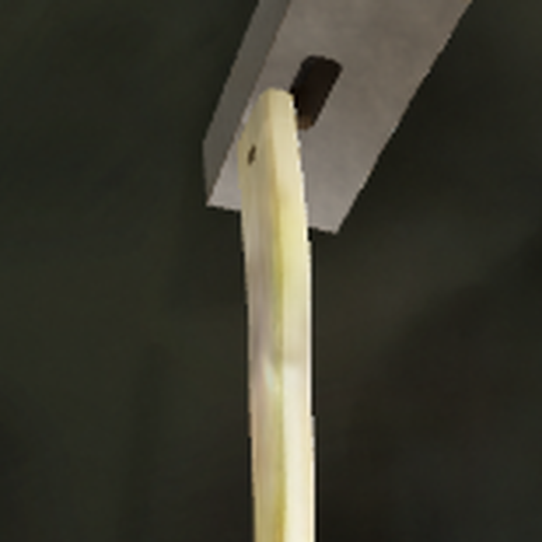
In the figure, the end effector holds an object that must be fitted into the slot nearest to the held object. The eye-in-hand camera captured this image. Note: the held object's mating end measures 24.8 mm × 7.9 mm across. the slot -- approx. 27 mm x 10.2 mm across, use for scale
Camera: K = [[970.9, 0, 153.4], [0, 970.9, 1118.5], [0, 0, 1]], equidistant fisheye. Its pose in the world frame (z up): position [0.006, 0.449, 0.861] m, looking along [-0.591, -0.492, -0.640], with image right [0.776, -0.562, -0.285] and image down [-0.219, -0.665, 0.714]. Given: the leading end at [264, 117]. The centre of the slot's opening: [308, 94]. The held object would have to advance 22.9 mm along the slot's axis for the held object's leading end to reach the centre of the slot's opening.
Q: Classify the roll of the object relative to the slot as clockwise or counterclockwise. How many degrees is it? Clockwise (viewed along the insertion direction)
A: 0°
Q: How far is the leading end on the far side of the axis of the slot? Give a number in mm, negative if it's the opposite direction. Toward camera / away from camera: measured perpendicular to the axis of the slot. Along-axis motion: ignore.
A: -6.9
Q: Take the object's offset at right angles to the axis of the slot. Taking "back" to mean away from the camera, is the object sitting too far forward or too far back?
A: too far forward
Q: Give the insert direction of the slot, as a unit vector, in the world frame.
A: [0.22, 0.66, -0.72]
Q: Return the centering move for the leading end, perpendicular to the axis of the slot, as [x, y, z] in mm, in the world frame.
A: [7.7, -9.4, -6.3]
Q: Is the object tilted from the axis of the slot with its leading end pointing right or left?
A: right
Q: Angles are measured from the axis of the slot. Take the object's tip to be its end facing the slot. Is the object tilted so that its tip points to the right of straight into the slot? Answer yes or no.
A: yes
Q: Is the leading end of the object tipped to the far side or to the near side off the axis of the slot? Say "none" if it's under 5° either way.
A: near side
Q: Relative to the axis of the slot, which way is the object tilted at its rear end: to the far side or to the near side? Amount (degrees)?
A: far side, 9°
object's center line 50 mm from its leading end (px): [270, 247]
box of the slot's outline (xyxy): [273, 52, 345, 134]
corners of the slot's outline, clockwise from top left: [306, 52], [345, 62], [310, 134], [273, 125]
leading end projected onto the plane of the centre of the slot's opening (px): [258, 78]
